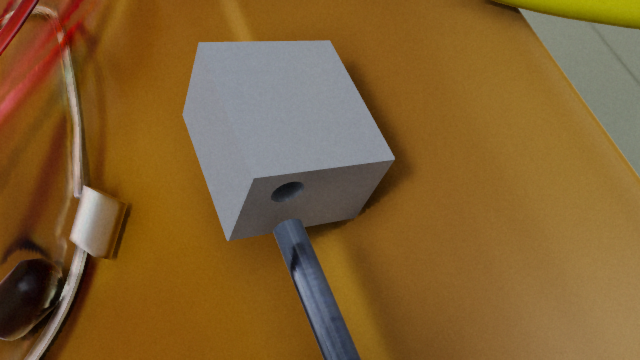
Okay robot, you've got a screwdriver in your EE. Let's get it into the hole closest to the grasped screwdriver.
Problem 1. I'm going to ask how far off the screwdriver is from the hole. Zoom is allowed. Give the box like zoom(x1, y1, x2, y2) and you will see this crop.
zoom(180, 130, 380, 330)
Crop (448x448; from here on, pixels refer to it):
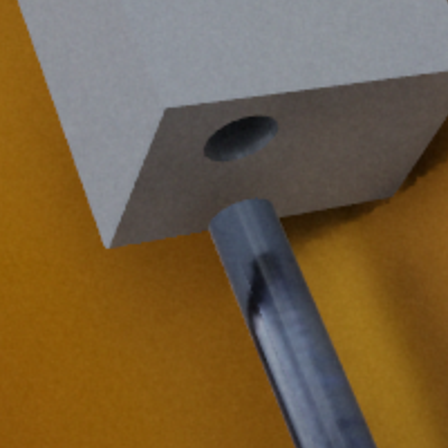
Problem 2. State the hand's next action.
Move the screwdriver 3 mm right and 3 mm away from the camera. Then guide it straight in.
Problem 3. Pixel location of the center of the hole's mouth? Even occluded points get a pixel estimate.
[241, 138]
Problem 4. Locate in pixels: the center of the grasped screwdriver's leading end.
[240, 217]
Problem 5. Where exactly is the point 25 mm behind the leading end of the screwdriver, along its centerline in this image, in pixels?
[332, 438]
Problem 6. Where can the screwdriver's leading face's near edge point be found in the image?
[234, 203]
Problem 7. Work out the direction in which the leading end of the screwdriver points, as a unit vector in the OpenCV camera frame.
[-0.37, -0.80, 0.48]
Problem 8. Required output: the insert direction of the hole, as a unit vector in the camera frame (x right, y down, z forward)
[-0.37, -0.80, 0.47]
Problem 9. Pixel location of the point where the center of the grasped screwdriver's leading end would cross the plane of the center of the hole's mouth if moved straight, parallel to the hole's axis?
[209, 140]
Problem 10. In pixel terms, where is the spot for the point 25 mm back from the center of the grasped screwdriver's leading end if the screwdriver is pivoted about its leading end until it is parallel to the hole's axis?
[332, 438]
